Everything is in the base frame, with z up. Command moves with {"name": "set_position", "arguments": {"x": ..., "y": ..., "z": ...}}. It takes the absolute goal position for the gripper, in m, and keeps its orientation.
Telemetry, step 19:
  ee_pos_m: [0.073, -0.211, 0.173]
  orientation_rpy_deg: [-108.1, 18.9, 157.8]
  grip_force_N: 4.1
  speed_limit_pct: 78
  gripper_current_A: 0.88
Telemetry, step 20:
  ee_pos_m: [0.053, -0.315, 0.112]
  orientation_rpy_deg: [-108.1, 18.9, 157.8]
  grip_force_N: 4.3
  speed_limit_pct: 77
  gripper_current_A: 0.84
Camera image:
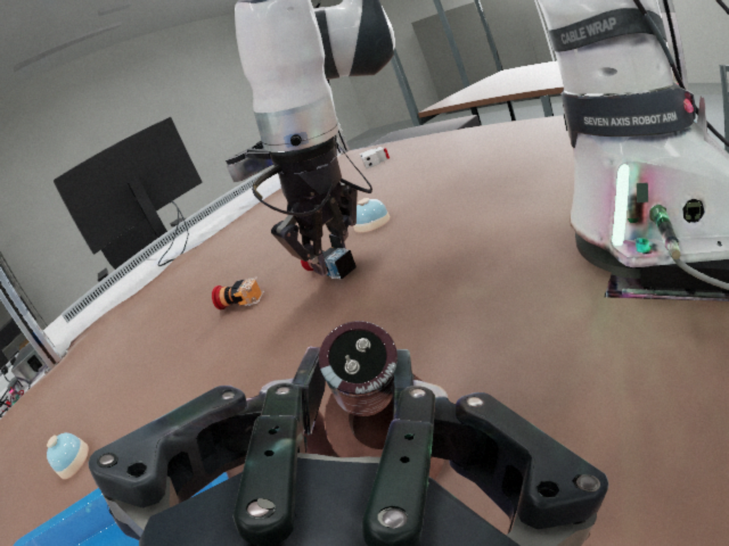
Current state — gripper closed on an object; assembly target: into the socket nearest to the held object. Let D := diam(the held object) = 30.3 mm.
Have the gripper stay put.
{"name": "set_position", "arguments": {"x": 0.053, "y": -0.315, "z": 0.112}}
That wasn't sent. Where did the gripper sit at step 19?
[0.073, -0.211, 0.173]
